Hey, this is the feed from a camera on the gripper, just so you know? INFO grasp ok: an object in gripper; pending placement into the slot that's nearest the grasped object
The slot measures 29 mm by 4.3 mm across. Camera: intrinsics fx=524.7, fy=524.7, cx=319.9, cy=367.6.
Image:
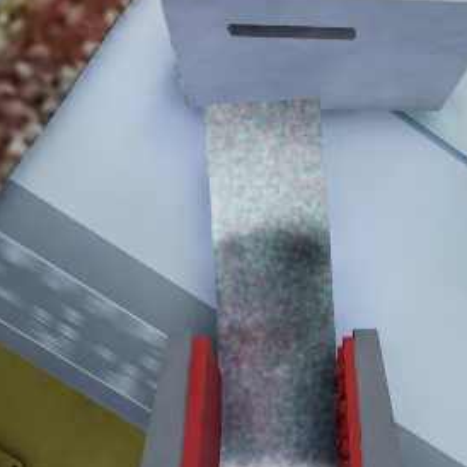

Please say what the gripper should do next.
Turn the object 6° clockwise, as seen from its rear end. Shift the object 7.9 mm right and 2.7 mm toward the camera. Then guide it straight in.
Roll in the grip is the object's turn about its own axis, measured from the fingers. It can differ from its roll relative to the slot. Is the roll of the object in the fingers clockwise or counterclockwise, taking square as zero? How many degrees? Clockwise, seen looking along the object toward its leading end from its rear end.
Counterclockwise, 1°
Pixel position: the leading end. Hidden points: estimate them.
(261, 101)
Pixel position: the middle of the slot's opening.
(293, 32)
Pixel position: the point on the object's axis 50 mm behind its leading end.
(271, 321)
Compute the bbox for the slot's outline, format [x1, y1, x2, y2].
[227, 24, 356, 40]
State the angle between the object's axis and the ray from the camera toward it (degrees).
62°
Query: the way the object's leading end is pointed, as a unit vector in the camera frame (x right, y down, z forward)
[-0.05, -1.00, 0.02]
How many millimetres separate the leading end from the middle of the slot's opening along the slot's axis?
14.1 mm
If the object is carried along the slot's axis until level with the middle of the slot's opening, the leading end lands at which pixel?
(258, 40)
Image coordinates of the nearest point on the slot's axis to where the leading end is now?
(296, 94)
